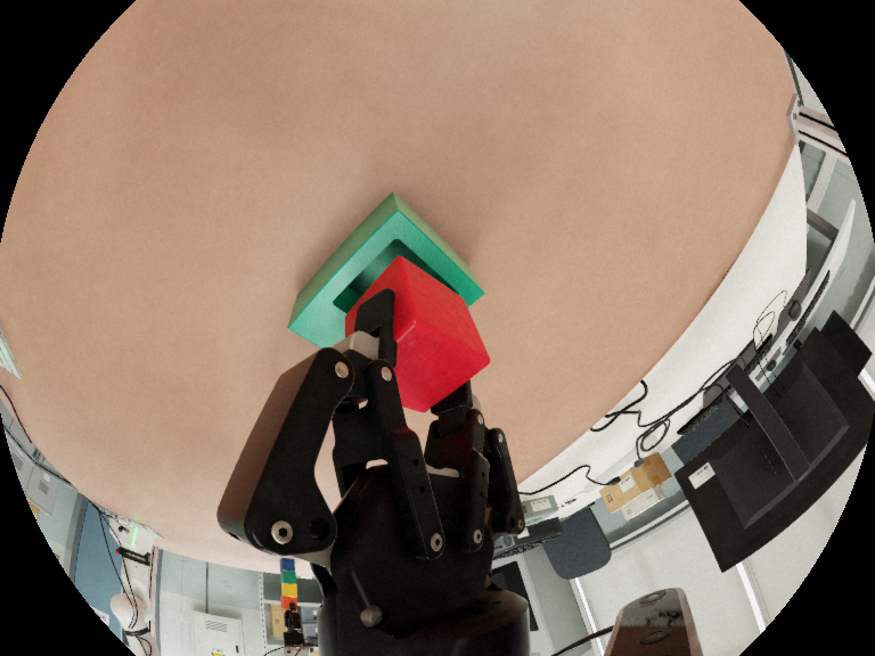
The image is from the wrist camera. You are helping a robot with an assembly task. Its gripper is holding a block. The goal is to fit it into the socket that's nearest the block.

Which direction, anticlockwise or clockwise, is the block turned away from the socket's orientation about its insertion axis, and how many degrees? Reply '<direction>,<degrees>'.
anticlockwise,6
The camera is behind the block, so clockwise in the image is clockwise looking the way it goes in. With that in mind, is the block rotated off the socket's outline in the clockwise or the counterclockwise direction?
It's rotated off in the counterclockwise direction.
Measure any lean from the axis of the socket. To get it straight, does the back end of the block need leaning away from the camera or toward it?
Toward the camera
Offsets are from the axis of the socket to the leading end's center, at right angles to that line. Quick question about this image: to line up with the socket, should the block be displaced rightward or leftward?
It should be displaced leftward.
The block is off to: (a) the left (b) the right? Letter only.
b
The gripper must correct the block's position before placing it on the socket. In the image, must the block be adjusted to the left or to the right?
To the left
